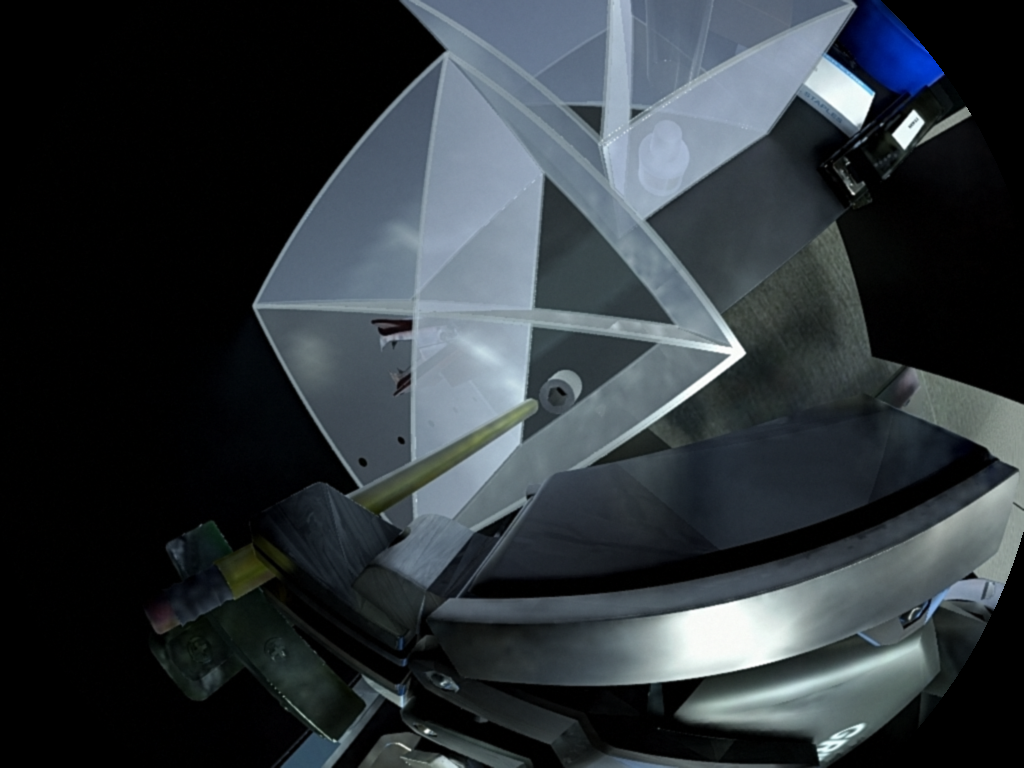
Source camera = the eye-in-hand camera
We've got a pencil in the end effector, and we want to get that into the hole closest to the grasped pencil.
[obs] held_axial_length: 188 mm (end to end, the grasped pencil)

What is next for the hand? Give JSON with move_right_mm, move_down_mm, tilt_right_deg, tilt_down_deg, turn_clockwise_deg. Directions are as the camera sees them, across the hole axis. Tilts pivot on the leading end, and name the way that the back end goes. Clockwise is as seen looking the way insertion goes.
{"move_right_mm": 3.1, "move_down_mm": 5.0, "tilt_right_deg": 6, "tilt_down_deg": 2, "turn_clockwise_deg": 0}

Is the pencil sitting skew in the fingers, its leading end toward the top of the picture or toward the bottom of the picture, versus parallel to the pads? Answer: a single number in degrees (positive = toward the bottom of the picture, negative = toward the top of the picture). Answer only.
0
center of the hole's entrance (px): (556, 396)
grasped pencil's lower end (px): (539, 401)
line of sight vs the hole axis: 18 deg
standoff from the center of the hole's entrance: 33 mm
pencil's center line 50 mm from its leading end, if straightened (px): (509, 429)
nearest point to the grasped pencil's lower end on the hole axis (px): (544, 410)
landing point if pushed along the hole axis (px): (551, 388)
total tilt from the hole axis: 6 deg
